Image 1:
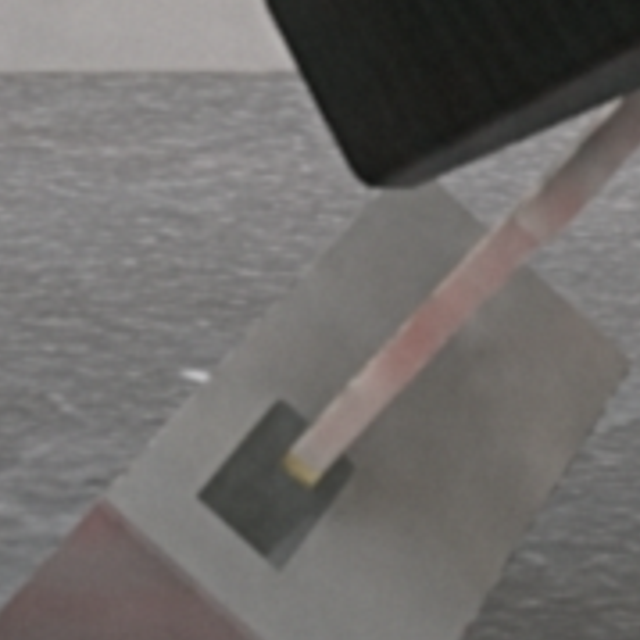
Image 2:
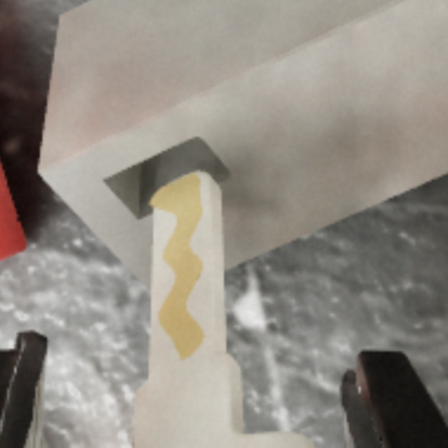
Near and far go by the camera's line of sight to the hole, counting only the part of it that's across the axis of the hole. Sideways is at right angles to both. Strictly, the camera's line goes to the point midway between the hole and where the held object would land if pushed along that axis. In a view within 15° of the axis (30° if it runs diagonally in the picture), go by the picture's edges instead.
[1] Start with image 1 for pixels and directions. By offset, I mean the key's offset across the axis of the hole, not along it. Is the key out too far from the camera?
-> Yes
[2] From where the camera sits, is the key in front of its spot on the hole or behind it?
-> behind
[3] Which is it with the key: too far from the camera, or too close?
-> Too far from the camera, 2 mm.
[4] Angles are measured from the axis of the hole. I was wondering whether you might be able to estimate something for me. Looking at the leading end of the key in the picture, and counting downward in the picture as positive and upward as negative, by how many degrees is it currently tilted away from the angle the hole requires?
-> +2°
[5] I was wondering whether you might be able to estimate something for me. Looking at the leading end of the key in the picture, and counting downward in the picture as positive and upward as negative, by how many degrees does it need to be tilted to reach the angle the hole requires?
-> -2°
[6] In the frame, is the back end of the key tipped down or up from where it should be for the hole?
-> up
